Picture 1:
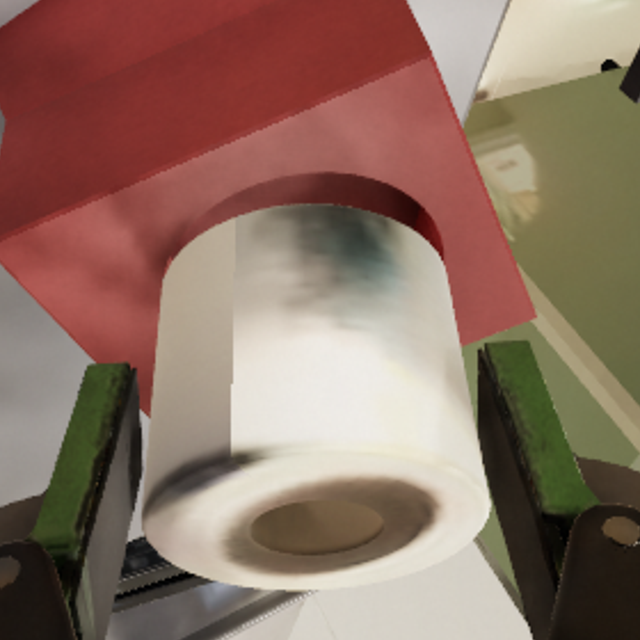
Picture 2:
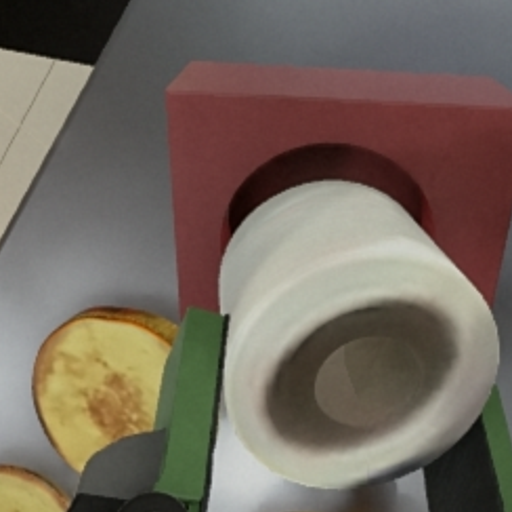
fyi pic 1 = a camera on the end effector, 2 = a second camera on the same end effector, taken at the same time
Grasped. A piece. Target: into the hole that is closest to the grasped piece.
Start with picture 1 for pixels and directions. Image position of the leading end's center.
(305, 293)

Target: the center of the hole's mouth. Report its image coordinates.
(306, 281)

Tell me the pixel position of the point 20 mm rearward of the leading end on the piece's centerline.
(309, 382)

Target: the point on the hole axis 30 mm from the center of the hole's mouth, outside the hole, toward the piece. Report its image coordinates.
(329, 398)

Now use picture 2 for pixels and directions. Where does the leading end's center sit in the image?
(325, 281)

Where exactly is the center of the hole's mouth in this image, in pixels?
(328, 247)

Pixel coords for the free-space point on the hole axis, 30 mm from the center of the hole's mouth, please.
(334, 305)

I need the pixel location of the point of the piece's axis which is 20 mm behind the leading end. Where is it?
(341, 317)

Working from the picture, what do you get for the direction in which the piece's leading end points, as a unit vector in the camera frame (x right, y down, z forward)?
[-0.19, -0.39, 0.90]

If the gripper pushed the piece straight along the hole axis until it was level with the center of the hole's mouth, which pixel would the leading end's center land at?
(324, 265)

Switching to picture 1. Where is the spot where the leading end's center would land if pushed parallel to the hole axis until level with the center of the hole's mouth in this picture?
(299, 262)

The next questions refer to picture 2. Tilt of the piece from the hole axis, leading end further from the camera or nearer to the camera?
further

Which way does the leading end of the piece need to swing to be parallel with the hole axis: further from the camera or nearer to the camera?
nearer

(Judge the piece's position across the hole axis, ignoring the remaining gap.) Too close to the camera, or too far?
Too far.

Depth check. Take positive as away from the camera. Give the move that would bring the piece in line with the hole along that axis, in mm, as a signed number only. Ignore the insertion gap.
-5.8

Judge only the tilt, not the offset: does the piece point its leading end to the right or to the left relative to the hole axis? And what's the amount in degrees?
9° left
